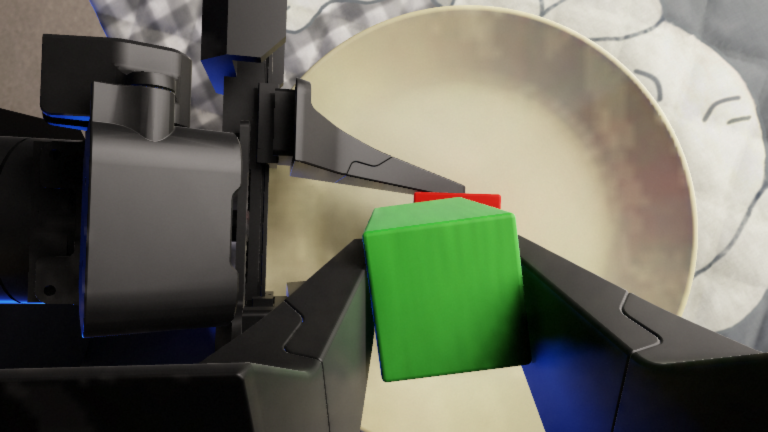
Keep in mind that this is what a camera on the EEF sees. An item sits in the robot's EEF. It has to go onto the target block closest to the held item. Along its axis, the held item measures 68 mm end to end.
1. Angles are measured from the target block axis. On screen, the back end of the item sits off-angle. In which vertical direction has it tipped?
Down
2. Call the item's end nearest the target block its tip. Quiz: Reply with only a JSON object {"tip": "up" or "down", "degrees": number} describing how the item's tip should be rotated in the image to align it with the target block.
{"tip": "down", "degrees": 5}
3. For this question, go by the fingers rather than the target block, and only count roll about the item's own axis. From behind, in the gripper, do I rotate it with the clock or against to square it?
with
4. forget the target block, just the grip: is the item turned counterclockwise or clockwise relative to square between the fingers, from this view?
counterclockwise
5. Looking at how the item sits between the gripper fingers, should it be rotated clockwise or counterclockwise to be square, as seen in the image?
Clockwise
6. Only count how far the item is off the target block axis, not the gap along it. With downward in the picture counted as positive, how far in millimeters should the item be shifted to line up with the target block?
-2 mm
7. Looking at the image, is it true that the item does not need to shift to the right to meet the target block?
No
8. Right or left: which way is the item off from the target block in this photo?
It's off to the left.
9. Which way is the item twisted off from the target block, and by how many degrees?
Counterclockwise, 9°
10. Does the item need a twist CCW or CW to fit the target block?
It needs a 9° twist CW.
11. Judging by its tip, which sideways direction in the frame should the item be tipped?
Right
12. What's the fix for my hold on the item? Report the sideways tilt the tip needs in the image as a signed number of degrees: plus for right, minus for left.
6°
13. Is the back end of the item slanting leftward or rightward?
It slants rightward.
